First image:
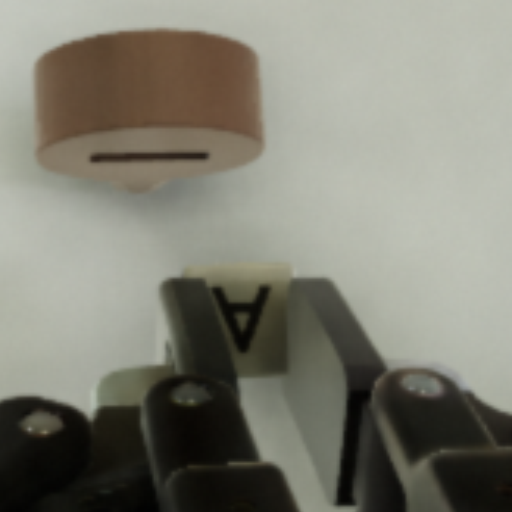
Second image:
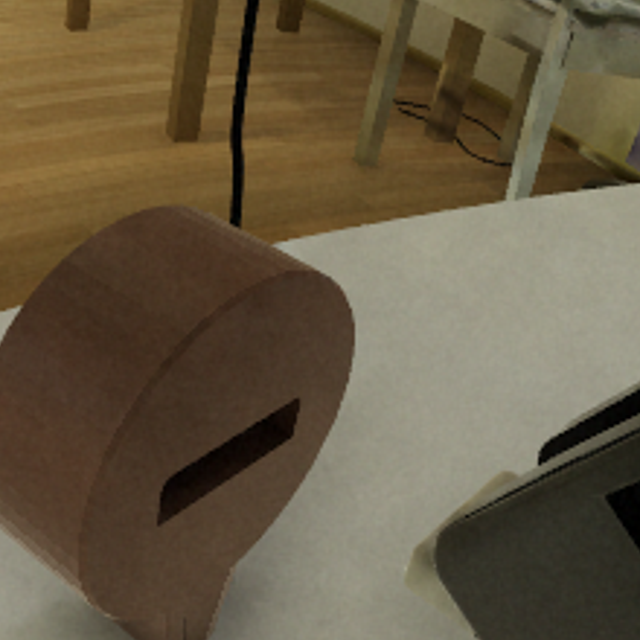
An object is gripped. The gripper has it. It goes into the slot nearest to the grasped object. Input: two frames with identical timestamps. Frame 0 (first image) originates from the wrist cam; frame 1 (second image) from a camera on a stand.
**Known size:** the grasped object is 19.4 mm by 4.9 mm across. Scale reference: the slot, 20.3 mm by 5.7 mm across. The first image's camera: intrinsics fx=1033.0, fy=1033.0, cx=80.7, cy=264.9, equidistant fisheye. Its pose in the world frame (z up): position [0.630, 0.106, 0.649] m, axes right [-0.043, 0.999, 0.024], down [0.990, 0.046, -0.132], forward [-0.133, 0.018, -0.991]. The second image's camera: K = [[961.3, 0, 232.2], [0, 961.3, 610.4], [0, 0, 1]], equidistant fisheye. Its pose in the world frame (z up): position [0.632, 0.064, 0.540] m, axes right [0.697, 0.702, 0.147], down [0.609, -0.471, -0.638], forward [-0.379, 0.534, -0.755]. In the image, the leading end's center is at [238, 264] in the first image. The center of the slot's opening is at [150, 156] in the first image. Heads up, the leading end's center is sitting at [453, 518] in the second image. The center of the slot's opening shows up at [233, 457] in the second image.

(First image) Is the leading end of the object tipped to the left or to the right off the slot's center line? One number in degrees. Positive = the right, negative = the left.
1

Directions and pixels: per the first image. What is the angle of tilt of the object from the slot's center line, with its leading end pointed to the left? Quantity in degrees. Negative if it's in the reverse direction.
-1

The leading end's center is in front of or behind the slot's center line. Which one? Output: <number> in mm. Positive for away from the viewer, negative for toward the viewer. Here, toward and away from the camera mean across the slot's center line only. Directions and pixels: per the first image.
5.7

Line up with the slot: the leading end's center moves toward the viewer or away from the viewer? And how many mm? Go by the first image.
5.7 mm toward

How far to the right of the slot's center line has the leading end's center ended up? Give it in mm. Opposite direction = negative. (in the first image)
14.0
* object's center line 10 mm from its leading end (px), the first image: [240, 322]
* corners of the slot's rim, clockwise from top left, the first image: [90, 154], [212, 151], [207, 159], [89, 162]
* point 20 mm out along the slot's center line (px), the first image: [155, 274]
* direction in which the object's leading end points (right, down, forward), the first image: [-0.02, -0.99, 0.14]
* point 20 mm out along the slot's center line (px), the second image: [401, 574]
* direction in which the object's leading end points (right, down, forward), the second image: [-0.74, -0.57, 0.36]
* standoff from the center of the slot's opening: 18.1 mm
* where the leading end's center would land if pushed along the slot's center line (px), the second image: [316, 426]
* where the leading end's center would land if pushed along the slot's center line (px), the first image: [232, 160]

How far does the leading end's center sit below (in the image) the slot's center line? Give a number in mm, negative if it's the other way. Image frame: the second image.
-7.2
